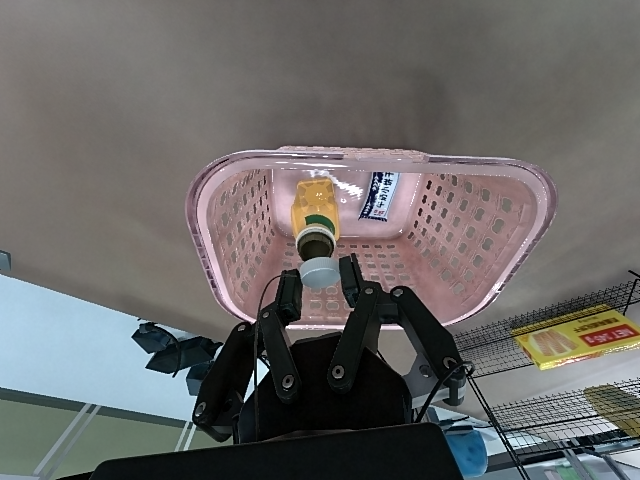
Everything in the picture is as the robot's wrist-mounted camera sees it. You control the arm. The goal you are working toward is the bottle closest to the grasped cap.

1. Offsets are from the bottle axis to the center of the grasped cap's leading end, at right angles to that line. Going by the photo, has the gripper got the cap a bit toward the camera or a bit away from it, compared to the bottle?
A bit away from the camera, 11.8 mm.
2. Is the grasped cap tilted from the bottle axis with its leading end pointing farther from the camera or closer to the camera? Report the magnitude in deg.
closer, 18°
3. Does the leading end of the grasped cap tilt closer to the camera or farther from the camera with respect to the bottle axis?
closer
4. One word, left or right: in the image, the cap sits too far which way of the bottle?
right
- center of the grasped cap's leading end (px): (319, 268)
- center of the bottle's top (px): (315, 252)
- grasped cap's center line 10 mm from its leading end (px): (320, 277)
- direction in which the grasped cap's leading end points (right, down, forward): [-0.12, -0.78, 0.62]
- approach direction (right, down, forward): [-0.01, -0.55, 0.83]
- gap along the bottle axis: 9.4 mm
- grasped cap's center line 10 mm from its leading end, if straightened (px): (319, 275)
